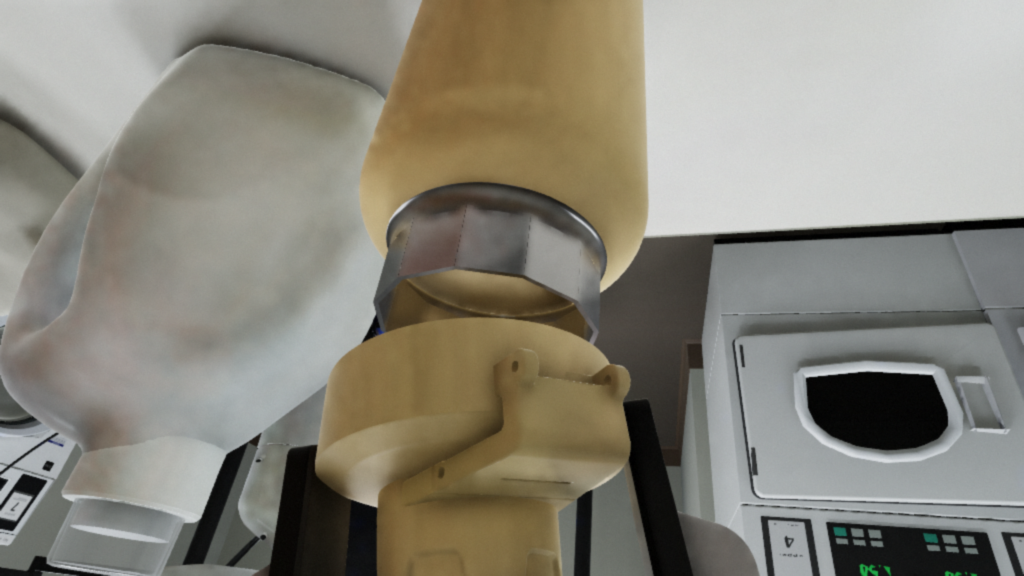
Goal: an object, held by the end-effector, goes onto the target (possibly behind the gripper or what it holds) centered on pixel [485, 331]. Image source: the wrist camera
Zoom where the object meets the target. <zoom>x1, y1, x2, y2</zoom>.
<zoom>170, 36, 710, 576</zoom>
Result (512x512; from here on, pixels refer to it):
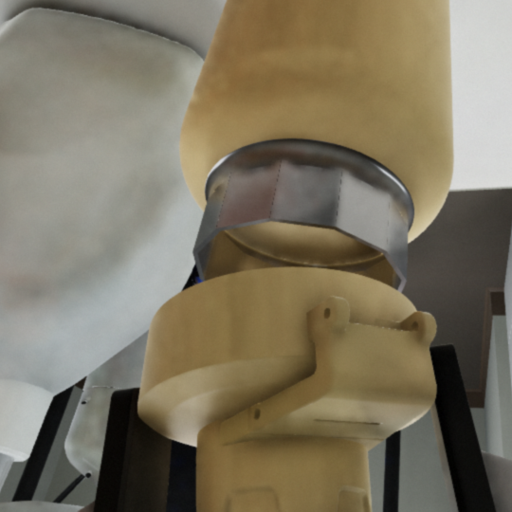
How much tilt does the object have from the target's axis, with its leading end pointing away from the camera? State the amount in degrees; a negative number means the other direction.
4
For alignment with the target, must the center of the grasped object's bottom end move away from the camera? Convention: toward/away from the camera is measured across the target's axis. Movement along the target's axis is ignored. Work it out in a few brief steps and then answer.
Leading end at (287, 338), target at (299, 279)
Gap along the axis ≈ 21.6 mm
Pushed straight on, it lands at (298, 266)
Its miss has a component of 13.2 px toward the camera
Scale that way ≈ 1.63 px/mm
Offset = 13.2 / 1.63 = 8.1 mm
Answer: Yes
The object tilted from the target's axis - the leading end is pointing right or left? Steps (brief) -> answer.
Leading end at (287, 338)
30 mm back along its center line: (289, 459)
If it were straight, that would be at (268, 460)
The difference has a component of 20.7 px right
At about 4.37 px/mm, that's 20.7 / 4.37 = 4.7 mm
Its rear end leans asin(4.7 / 30) = 9° that way, so its leading end points left
Answer: Left
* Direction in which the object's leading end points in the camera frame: [-0.06, -0.81, 0.58]
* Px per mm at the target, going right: 3.4
